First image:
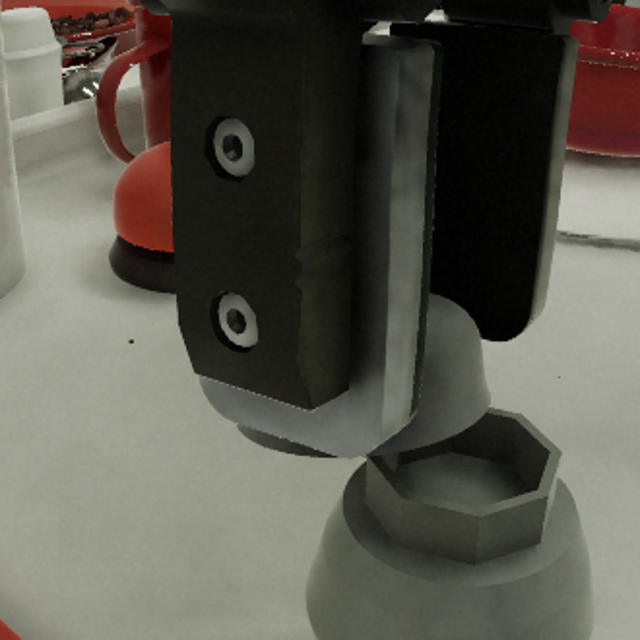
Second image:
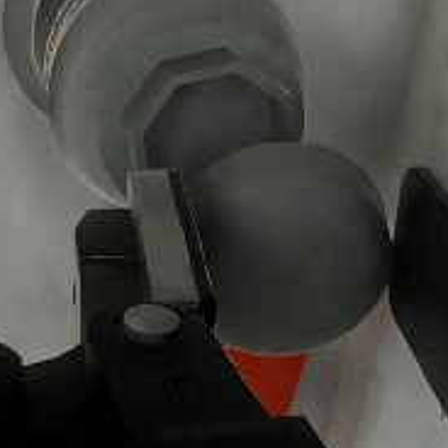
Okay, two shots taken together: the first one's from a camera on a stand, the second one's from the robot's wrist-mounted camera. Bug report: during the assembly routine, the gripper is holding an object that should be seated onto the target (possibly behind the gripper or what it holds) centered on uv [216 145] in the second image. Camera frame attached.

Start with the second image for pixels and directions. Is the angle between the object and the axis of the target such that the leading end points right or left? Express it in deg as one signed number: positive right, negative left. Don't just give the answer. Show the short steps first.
Leading end at [274, 237]
10 mm back along its center line: [288, 282]
If it were straight, that would be at [297, 269]
The difference has a component of 7.6 px left
At about 7.62 px/mm, that's 7.6 / 7.62 = 1.0 mm
Its tail end leans asin(1.0 / 10) = 6° that way, so its leading end points right
Final answer: 6

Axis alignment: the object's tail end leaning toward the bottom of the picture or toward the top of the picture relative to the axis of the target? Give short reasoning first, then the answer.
Leading end at [274, 237]
10 mm back along its center line: [288, 282]
If it were straight, that would be at [297, 269]
The difference has a component of 12.9 px toward the bottom of the picture
At about 7.1 px/mm, that's 12.9 / 7.1 = 1.8 mm
Its tail end leans asin(1.8 / 10) = 10° that way, so its leading end points toward the top of the picture
Final answer: Down

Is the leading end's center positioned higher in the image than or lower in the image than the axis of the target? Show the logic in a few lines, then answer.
Leading end at [274, 237], target at [216, 145]
Gap along the axis ≈ 7.3 mm
Pushed straight on, it lands at [259, 216]
Its miss has a component of 72.8 px toward the bottom of the picture
Scale that way ≈ 6.77 px/mm
Offset = 72.8 / 6.77 = 10.8 mm
Final answer: Lower

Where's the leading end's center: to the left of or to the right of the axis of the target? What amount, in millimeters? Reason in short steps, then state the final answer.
Leading end at [274, 237], target at [216, 145]
Gap along the axis ≈ 7.3 mm
Pushed straight on, it lands at [259, 216]
Its miss has a component of 47.4 px right
Scale that way ≈ 7.09 px/mm
Offset = 47.4 / 7.09 = 6.7 mm
Final answer: Right, 6.7 mm
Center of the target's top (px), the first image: [465, 453]
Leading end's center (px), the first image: [362, 401]
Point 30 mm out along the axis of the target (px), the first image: [488, 221]
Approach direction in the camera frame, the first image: [-0.06, 0.82, 0.57]
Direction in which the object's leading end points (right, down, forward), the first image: [0.05, 0.91, 0.42]
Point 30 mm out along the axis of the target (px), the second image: [282, 235]
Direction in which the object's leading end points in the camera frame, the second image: [-0.02, -0.54, 0.84]
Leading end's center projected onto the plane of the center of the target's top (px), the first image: [361, 452]
